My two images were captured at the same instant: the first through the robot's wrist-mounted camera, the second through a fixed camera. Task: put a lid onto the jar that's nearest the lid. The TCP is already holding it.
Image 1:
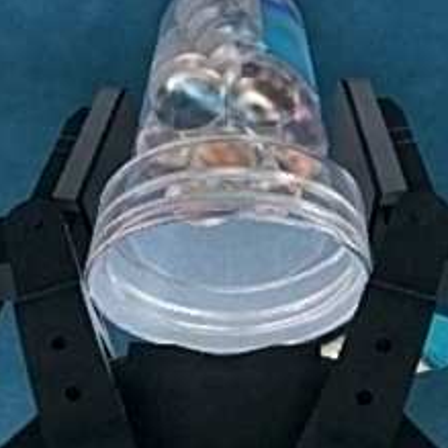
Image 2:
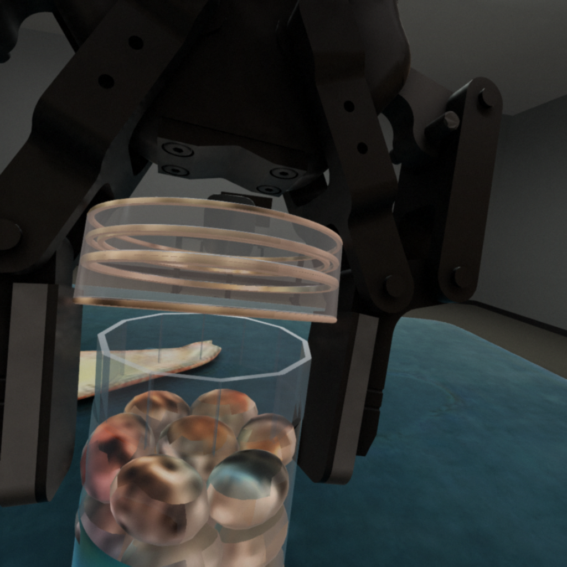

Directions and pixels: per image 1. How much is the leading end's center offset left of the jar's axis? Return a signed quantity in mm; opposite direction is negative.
-1
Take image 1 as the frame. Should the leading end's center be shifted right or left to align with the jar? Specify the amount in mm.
left, 1 mm
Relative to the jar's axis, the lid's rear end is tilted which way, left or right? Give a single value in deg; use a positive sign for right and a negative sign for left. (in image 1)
-1.4
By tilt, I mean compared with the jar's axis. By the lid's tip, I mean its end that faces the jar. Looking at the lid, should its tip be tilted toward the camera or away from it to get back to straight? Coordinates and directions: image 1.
away
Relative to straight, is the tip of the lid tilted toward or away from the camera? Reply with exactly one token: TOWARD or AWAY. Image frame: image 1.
TOWARD
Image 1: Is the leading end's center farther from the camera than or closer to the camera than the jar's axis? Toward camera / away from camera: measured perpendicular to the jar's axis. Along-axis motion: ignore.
closer
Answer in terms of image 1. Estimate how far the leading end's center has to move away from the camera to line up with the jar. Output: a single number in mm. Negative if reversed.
5
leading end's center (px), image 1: (231, 223)
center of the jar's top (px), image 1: (228, 219)
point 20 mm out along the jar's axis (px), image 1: (229, 283)
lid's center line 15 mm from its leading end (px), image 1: (230, 285)
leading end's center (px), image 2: (212, 314)
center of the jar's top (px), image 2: (210, 338)
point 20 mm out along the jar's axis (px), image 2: (218, 254)
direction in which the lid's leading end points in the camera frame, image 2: [-0.08, 0.99, -0.09]
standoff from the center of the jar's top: 7 mm
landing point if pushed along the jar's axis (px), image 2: (209, 344)
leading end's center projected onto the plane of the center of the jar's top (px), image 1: (231, 203)
